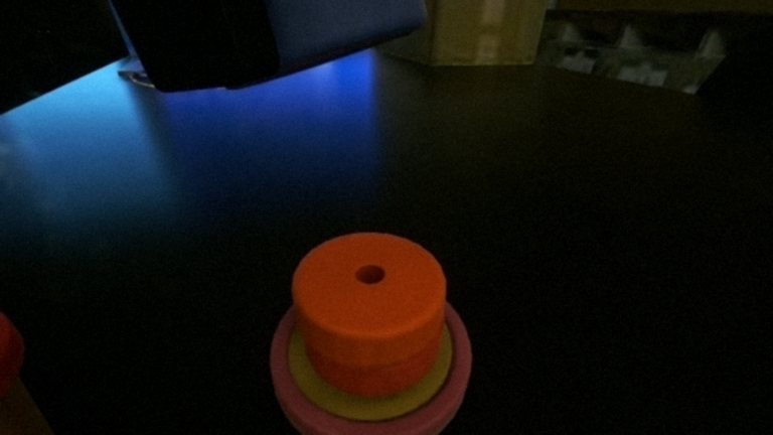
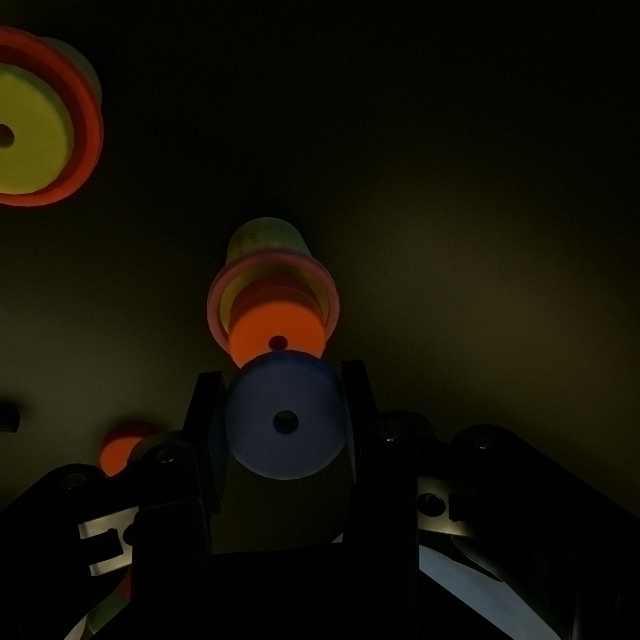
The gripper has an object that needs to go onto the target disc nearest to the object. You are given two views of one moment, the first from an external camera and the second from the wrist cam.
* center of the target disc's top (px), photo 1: (370, 272)
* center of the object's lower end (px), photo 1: (328, 59)
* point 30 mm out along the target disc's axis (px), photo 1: (372, 155)
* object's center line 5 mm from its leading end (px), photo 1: (317, 28)
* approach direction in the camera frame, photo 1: [-0.04, 0.85, 0.52]
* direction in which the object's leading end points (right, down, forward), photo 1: [0.29, 0.86, 0.41]
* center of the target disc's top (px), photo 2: (278, 343)
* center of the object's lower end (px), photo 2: (286, 407)
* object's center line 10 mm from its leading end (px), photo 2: (285, 420)
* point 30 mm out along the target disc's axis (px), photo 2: (286, 395)
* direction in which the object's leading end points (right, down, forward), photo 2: [-0.05, -0.23, 0.97]
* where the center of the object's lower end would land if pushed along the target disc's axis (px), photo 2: (273, 324)
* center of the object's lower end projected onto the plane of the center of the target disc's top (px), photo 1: (338, 262)
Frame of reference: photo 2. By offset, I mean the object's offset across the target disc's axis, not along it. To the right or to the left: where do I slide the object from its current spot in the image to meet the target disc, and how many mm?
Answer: To the right, 0.7 mm
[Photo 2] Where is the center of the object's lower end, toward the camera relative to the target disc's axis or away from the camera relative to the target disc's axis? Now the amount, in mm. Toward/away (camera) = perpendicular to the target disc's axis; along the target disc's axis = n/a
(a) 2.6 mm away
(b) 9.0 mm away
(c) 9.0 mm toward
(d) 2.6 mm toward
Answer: c
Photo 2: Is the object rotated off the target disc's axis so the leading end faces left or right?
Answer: right
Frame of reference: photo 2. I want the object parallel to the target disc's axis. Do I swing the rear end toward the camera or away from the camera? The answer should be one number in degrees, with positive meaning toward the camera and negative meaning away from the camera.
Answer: -19
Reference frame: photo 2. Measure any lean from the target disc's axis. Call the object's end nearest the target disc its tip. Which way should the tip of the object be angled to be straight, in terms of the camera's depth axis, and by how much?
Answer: Toward the camera, 19°
